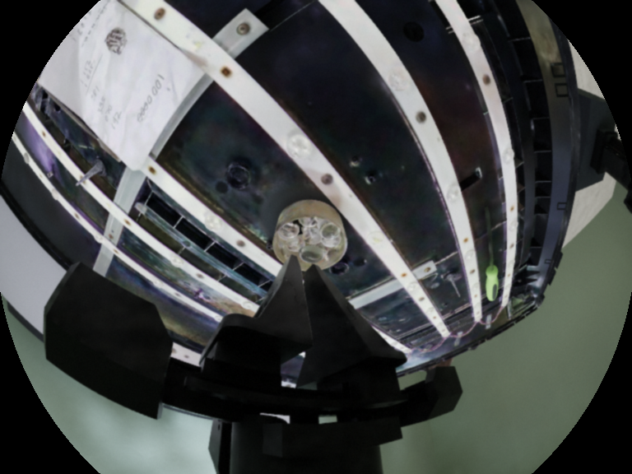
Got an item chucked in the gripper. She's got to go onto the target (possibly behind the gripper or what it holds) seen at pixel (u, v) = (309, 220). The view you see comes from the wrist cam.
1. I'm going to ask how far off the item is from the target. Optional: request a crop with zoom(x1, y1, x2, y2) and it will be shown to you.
zoom(270, 190, 370, 290)
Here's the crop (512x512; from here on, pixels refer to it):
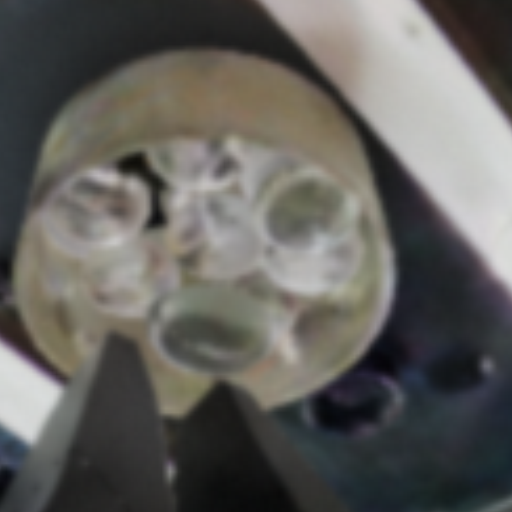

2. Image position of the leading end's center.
[212, 323]

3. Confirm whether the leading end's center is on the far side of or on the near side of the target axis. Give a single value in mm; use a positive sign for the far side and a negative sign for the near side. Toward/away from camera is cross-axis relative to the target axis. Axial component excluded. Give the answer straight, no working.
0.0

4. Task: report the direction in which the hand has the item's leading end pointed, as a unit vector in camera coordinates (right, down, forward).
[0.10, -0.79, 0.60]

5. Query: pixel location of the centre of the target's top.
[201, 158]

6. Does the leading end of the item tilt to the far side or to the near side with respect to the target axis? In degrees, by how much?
near side, 12°

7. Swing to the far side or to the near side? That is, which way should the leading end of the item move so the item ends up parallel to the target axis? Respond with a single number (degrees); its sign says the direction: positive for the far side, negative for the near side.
+12

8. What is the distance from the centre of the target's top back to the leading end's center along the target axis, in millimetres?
32.0 mm

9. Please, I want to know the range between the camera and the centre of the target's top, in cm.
15.7 cm

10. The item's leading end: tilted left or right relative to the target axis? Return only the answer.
right

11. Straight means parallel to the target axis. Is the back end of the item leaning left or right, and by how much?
Left, 8°

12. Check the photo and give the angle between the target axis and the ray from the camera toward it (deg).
37°

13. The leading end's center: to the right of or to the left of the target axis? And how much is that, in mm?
right, 0.9 mm

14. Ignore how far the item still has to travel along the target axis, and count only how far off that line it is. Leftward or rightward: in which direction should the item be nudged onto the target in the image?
Leftward

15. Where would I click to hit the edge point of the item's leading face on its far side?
[214, 358]

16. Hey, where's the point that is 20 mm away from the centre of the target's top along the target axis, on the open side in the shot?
[202, 254]

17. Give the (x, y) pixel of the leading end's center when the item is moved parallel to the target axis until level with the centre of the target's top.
[207, 158]
